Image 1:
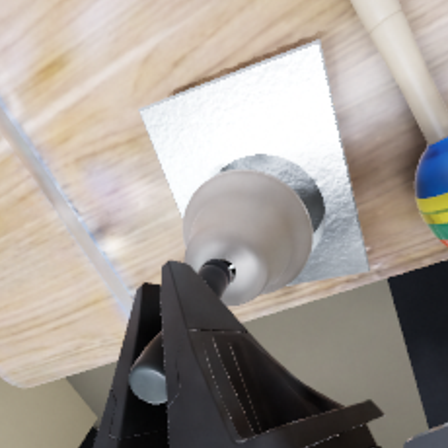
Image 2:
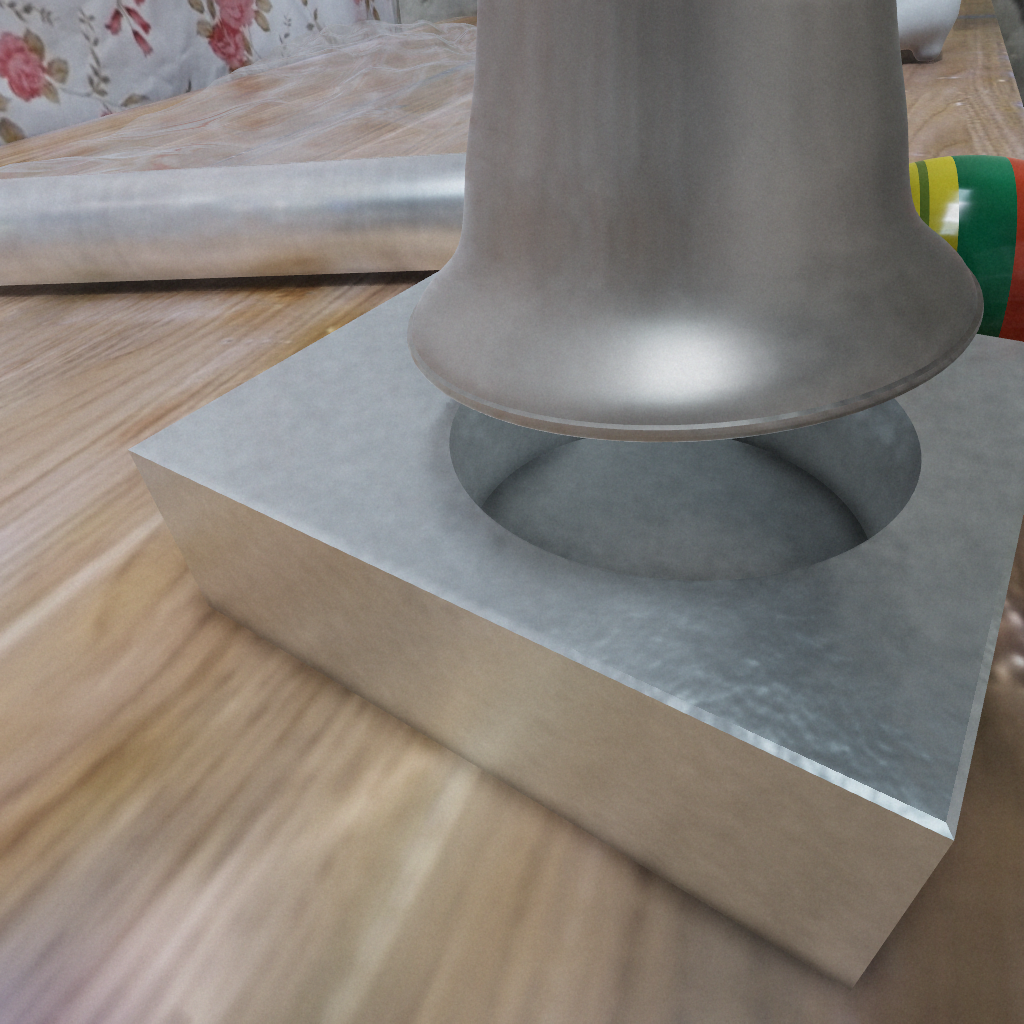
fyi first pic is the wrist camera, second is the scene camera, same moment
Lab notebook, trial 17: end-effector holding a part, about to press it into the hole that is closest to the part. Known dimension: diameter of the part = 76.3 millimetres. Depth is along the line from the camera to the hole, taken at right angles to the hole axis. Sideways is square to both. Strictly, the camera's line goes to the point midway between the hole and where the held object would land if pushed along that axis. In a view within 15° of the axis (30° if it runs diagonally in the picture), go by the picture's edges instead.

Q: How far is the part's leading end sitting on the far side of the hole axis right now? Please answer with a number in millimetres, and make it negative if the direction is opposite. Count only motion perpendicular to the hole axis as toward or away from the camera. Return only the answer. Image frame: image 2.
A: -6.4
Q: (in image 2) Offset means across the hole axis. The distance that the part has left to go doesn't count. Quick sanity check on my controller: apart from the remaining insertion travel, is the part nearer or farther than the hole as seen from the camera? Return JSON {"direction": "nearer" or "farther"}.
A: {"direction": "nearer"}
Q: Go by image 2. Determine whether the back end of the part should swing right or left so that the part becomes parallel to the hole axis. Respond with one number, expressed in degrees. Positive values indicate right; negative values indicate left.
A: 4
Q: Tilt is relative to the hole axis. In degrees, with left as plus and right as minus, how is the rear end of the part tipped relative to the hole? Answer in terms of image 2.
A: +4°
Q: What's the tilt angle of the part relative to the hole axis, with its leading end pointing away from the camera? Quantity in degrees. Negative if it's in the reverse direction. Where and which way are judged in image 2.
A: -1
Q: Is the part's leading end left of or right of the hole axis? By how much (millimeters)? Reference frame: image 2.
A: 1.4 mm left
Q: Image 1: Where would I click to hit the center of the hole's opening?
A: x=262, y=216
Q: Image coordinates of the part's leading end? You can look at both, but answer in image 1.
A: x=245, y=235
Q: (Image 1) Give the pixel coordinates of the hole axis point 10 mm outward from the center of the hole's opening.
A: x=259, y=222
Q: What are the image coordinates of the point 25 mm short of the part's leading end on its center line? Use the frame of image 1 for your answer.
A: x=235, y=251
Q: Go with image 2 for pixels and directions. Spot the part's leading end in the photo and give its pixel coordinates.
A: x=671, y=301
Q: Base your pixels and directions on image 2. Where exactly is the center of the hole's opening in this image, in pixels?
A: x=671, y=420
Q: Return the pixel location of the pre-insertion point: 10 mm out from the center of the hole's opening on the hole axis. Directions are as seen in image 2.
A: x=675, y=368
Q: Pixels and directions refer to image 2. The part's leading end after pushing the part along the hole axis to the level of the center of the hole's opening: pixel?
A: x=661, y=441
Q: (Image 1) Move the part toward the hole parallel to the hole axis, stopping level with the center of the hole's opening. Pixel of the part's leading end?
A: x=253, y=220
